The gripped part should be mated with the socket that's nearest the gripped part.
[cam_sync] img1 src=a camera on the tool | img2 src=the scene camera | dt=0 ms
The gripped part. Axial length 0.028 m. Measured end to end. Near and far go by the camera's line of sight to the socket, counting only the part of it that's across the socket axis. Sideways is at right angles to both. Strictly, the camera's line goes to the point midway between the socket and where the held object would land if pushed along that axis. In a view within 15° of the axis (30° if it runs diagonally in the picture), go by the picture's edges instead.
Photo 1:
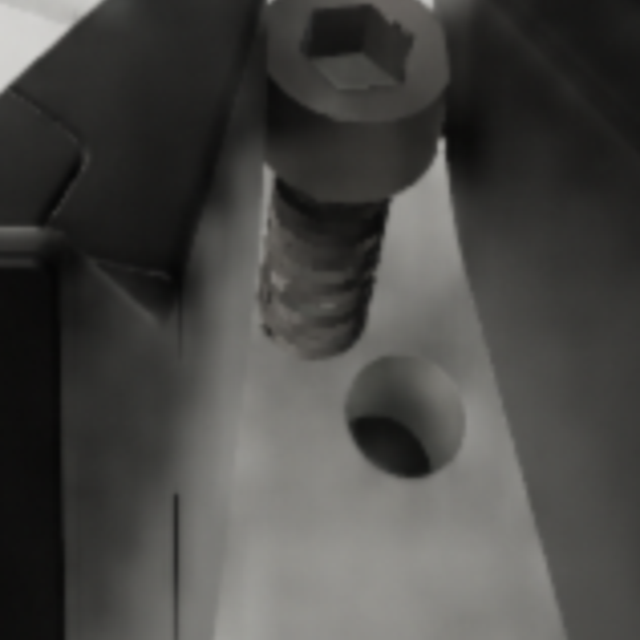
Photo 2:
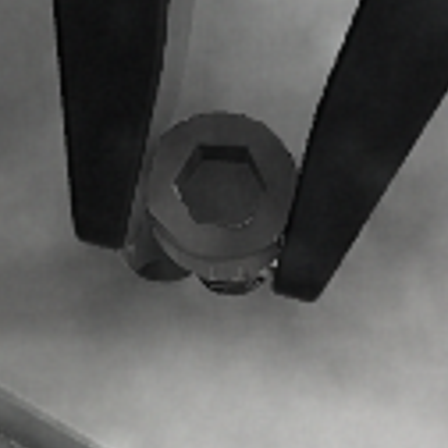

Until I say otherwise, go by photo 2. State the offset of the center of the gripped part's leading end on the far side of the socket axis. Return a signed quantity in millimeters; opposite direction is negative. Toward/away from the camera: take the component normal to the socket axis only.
-6

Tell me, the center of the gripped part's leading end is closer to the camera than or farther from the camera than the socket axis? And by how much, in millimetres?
6 mm closer

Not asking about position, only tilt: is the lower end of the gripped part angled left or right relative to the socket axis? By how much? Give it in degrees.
3° right

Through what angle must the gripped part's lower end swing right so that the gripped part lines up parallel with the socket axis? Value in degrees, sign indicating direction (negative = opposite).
-3

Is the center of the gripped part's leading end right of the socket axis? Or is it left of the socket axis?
Right

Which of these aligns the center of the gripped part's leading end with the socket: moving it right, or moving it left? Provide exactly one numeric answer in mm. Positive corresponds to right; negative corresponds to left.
-7

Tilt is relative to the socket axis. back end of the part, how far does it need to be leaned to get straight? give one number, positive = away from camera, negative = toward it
+13°

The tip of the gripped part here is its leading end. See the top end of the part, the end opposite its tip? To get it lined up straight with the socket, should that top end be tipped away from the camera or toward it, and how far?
Away from the camera, 13 degrees.
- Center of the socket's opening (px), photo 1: (406, 414)
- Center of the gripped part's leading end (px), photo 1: (311, 310)
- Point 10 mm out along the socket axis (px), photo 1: (429, 367)
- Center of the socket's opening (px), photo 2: (164, 241)
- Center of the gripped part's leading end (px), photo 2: (233, 256)
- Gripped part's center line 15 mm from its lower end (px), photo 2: (227, 222)
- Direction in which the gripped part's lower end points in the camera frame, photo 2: [-0.13, 0.13, 0.98]
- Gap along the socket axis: 9 mm
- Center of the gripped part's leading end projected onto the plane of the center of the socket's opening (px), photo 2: (233, 294)
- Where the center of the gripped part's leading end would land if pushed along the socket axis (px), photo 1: (295, 357)
